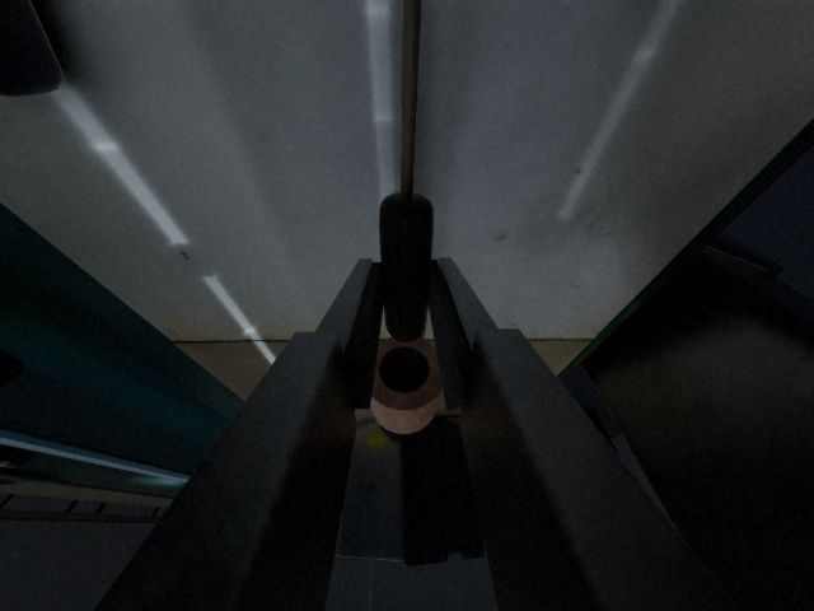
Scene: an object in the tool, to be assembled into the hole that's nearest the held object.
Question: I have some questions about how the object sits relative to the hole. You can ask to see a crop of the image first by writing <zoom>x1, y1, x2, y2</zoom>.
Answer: <zoom>290, 210, 510, 430</zoom>
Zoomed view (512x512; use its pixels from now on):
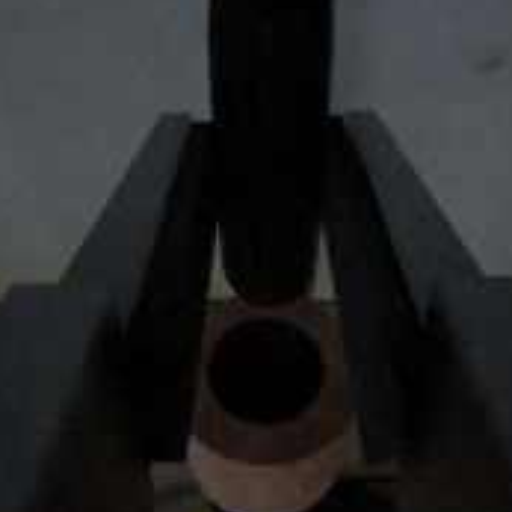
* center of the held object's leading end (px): (268, 280)
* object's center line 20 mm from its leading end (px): (269, 200)
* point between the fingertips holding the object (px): (269, 165)
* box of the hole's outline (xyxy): [211, 321, 320, 421]
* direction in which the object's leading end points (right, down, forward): [-0.01, 0.66, 0.75]
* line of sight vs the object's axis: 35°
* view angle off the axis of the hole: 28°
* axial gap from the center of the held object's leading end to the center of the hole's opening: 18.5 mm
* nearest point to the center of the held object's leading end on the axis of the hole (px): (266, 312)
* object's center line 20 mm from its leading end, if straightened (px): (269, 198)
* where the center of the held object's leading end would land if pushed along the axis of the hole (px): (268, 337)

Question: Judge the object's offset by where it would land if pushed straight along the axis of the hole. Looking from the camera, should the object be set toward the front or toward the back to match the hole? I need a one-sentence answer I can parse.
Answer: It should be set toward the front.

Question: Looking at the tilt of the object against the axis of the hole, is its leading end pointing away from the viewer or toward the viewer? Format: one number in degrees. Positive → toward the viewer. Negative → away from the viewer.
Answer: -2
